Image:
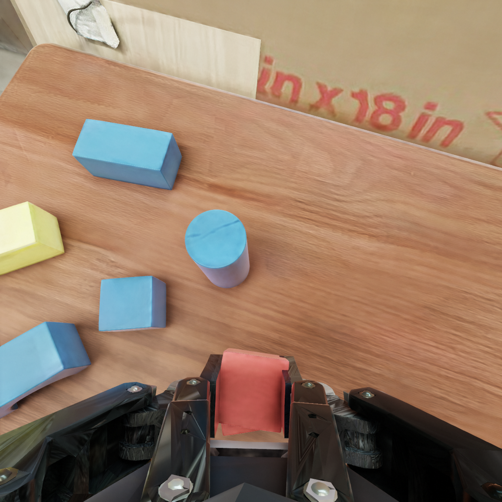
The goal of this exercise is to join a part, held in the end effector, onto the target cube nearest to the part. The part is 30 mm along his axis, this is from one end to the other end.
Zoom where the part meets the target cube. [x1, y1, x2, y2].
[140, 310, 310, 480]
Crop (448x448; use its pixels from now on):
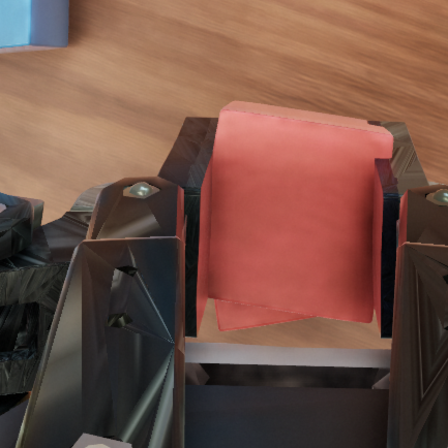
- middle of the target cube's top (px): (281, 237)
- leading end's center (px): (294, 185)
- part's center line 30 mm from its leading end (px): (293, 216)
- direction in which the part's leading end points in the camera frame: [0.01, 0.24, 0.97]
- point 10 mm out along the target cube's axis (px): (279, 248)
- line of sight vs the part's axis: 9 degrees
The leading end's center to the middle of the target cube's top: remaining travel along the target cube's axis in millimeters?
Unclear from nearly end-on: probably 0 to 6 mm. A look from the side would settle it.
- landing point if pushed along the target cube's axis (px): (294, 185)
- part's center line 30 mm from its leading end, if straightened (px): (291, 211)
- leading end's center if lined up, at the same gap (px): (281, 238)
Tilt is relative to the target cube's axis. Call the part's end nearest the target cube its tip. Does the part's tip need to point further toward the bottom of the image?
Yes
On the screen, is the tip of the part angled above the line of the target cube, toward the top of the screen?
Yes
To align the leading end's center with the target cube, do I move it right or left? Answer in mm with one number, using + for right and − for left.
-2.6
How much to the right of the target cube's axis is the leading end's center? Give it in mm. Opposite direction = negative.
+2.6
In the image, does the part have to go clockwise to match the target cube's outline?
No.
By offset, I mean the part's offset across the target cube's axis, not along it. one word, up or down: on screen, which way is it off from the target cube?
up
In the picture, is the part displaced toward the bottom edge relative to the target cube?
No
